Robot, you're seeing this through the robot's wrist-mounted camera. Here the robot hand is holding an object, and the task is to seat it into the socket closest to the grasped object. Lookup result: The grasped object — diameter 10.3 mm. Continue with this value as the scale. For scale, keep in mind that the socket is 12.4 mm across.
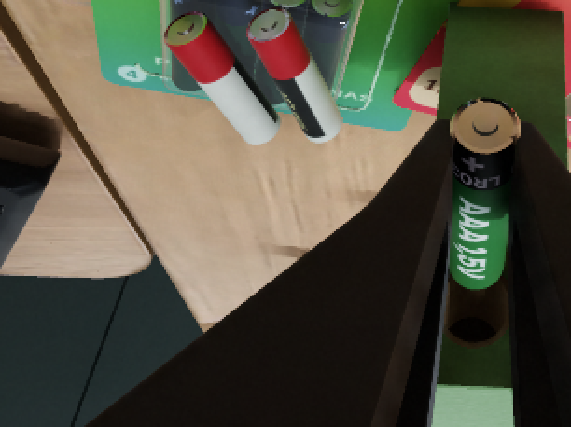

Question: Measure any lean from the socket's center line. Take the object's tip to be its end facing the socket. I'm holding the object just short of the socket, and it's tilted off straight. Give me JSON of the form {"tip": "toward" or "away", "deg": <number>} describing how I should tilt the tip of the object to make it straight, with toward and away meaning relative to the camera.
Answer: {"tip": "away", "deg": 4}
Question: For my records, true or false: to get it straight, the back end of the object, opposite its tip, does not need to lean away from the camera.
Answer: True
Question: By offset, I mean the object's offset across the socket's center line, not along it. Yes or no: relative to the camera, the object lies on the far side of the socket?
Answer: Yes
